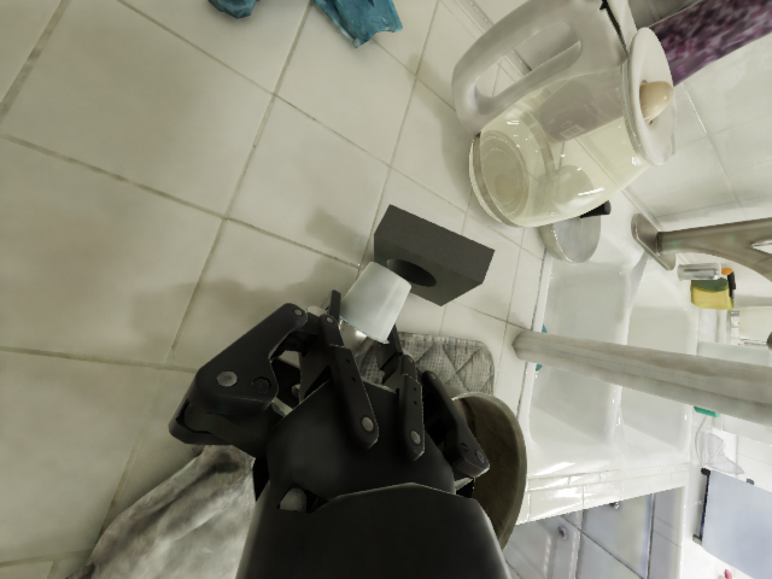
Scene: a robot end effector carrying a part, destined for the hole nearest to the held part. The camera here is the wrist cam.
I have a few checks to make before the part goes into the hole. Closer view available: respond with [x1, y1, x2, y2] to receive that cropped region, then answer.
[320, 240, 470, 390]
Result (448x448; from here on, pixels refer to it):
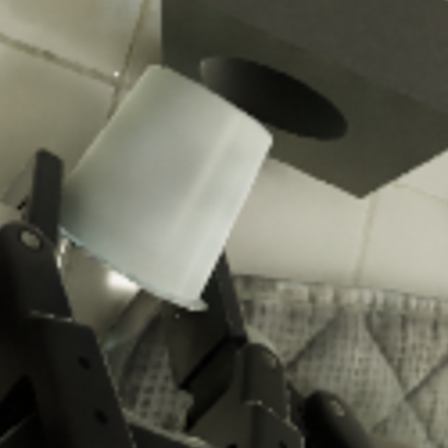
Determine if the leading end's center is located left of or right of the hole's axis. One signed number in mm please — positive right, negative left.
-14
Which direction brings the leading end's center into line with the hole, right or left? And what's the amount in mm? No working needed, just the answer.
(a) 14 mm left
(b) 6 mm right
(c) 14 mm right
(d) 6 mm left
c
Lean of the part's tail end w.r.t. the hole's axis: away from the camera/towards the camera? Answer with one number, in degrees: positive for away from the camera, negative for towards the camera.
11
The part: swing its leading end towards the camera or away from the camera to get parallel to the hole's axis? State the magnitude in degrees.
Away, 11 degrees
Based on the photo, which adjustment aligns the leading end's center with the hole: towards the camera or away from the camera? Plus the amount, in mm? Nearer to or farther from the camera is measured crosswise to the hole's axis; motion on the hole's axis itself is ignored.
Hard to tell from this view: probably between 7 mm towards and 5 mm away. A closer look or another angle would help.
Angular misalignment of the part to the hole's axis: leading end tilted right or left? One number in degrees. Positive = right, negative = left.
6
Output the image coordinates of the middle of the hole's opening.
[271, 100]
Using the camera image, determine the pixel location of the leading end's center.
[212, 101]
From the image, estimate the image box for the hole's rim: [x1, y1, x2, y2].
[199, 56, 347, 139]
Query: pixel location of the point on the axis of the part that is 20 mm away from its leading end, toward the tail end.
[171, 169]
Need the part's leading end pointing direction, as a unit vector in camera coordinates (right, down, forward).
[0.51, -0.86, 0.04]
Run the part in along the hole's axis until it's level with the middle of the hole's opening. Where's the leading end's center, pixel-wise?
[224, 76]
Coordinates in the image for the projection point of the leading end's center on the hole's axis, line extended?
[260, 125]
